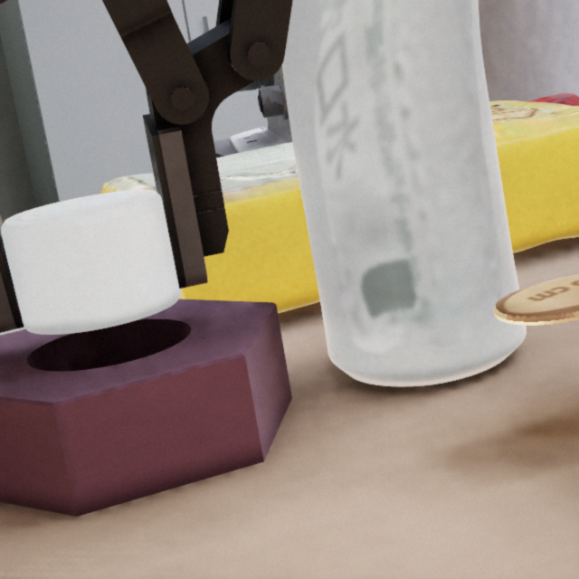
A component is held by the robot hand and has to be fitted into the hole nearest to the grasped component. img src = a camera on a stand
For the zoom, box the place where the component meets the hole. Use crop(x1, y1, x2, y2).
crop(0, 130, 300, 430)
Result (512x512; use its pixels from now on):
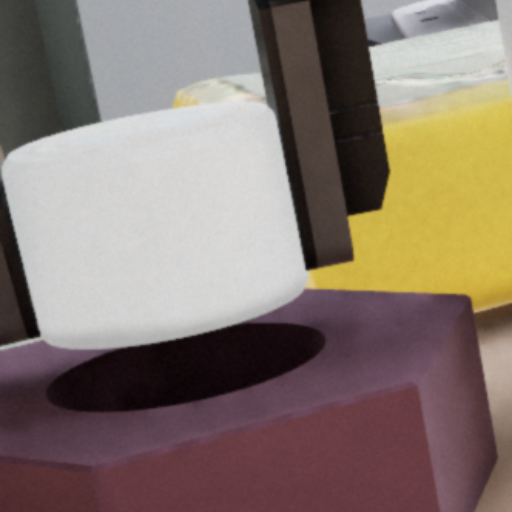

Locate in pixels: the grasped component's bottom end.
(175, 310)

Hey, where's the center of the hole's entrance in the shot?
(186, 365)

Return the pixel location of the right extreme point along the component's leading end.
(310, 282)

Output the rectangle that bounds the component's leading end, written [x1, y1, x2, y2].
[38, 272, 309, 351]

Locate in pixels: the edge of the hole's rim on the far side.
(179, 332)

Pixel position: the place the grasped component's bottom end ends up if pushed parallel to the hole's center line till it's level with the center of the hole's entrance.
(185, 362)

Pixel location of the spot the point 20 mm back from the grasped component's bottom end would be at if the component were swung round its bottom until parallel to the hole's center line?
(146, 166)

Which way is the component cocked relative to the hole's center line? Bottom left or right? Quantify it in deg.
0°

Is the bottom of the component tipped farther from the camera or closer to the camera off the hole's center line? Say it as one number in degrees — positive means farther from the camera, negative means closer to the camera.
-1

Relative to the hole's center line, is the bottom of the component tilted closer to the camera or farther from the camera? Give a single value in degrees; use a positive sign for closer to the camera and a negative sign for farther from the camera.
1
